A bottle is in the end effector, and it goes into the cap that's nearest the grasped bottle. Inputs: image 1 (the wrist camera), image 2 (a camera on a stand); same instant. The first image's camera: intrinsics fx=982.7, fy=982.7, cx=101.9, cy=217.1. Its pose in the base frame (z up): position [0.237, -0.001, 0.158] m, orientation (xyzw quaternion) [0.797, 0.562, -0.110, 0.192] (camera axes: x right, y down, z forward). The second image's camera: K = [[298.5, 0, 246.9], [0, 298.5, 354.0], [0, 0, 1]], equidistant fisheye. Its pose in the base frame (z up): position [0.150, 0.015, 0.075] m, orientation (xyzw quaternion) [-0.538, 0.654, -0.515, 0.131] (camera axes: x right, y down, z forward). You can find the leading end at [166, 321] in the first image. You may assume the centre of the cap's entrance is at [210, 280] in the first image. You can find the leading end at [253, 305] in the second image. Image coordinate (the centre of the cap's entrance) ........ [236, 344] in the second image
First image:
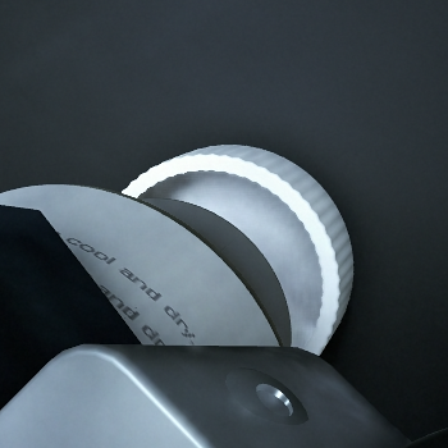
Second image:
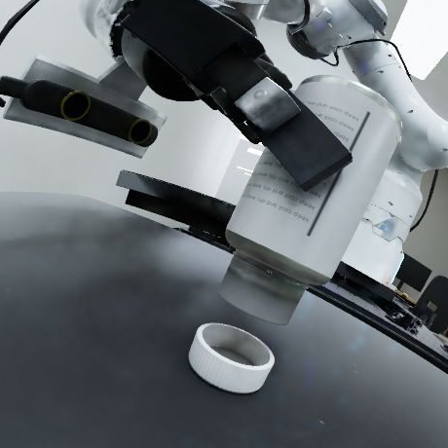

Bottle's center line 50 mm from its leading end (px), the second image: [302, 205]
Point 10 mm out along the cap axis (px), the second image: [244, 326]
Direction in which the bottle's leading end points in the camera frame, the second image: [-0.41, 0.83, 0.37]
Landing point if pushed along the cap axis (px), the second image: [236, 343]
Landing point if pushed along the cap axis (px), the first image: [210, 285]
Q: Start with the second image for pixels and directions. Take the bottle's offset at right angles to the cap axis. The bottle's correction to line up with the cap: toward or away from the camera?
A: Toward
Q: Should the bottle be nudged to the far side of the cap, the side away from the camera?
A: No
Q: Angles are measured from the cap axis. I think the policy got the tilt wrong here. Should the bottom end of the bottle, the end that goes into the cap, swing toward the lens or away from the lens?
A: away
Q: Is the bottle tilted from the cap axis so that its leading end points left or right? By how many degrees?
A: Left, 1 deg
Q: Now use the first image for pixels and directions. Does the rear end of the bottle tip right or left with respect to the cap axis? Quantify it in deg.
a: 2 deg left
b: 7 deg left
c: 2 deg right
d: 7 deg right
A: a
